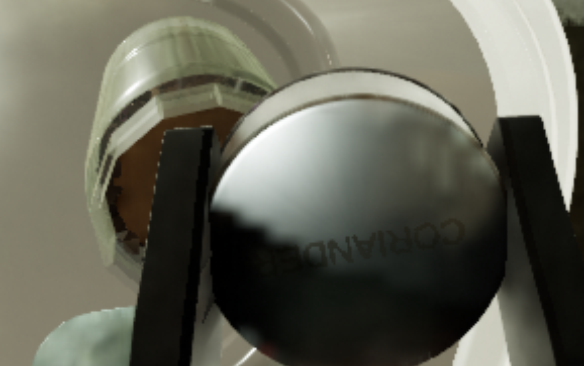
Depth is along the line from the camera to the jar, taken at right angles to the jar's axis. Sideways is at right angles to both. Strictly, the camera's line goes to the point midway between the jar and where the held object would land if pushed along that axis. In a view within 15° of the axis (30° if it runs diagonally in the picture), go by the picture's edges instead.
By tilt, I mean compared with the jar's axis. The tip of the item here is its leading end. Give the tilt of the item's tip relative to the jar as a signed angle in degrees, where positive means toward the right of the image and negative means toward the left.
+12.4°

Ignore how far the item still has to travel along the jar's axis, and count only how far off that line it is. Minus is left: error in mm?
20.0 mm

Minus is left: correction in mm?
-20.0 mm

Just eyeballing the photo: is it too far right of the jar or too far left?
It's too far right.
